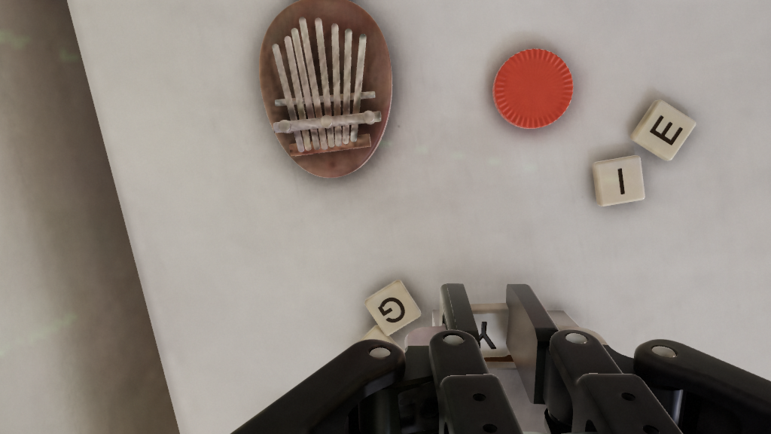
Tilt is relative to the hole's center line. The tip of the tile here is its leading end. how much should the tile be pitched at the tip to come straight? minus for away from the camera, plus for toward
+16°

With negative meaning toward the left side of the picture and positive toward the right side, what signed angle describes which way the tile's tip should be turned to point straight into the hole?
+3°

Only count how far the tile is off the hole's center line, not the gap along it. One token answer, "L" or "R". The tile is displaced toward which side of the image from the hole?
L

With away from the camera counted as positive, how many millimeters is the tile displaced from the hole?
-1.8 mm

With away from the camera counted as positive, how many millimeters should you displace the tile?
1.8 mm

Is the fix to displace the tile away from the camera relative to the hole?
Yes

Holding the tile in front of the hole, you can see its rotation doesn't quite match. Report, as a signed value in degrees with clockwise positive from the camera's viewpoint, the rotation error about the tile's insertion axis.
-5 degrees

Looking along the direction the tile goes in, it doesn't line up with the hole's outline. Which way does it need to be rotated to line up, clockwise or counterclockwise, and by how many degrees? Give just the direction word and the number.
clockwise 5
